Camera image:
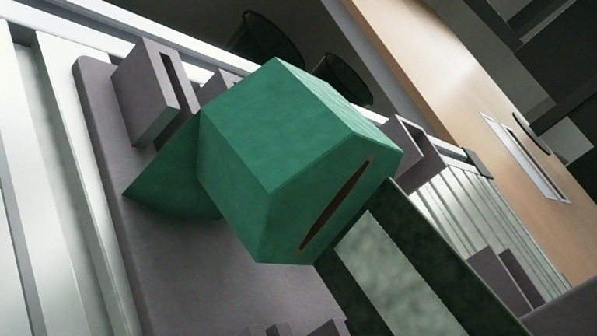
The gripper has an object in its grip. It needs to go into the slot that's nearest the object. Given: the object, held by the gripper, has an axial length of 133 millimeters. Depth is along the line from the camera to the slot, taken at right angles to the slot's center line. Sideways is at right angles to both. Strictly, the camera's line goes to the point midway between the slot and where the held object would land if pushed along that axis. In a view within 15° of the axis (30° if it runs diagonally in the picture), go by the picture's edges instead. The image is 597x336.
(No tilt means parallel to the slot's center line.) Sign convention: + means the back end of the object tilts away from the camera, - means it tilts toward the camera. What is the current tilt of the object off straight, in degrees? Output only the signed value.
-4
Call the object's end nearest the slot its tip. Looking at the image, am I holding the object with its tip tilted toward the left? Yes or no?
No
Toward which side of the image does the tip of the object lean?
Right
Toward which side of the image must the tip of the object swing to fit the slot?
Left
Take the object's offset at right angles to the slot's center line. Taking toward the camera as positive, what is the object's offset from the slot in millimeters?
2.9 mm
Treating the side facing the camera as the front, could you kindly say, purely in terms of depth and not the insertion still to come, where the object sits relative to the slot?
In front of it
